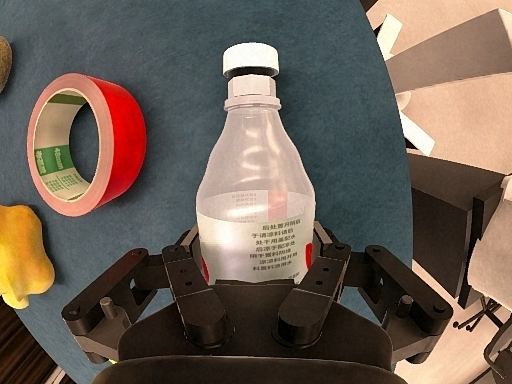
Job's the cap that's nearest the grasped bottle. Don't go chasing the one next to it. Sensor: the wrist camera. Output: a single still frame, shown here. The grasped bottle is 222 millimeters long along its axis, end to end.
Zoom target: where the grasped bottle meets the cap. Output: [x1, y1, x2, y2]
[170, 20, 350, 200]
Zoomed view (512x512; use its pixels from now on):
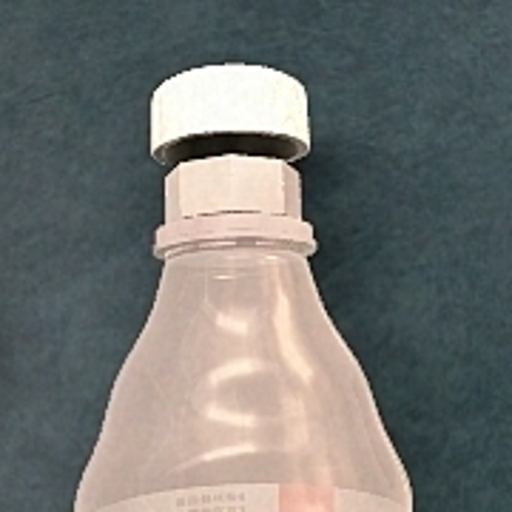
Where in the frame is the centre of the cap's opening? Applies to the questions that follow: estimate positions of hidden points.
(230, 152)
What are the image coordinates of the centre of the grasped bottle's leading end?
(232, 174)
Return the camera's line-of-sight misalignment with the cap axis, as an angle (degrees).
74.4
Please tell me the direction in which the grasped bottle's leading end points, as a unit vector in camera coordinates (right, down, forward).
[-0.03, -0.98, -0.21]
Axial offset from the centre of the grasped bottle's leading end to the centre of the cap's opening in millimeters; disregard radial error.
5.5 mm
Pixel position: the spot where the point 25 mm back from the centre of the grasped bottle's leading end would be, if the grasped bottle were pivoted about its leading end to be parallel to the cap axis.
(236, 296)
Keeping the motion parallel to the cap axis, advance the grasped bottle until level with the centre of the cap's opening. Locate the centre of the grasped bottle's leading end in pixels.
(231, 148)
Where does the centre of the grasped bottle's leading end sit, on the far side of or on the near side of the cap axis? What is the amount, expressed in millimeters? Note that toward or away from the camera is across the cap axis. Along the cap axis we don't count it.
Can't tell exactly from this view: somewhere between 6.0 mm to the near side and 4.0 mm to the far side. A closer look or another angle would help.
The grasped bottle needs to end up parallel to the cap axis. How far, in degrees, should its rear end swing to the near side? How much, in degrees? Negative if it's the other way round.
-2.4
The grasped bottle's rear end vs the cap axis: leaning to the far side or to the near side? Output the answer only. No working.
near side
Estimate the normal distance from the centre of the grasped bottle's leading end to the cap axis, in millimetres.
2.9
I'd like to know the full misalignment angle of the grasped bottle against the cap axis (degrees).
2.4
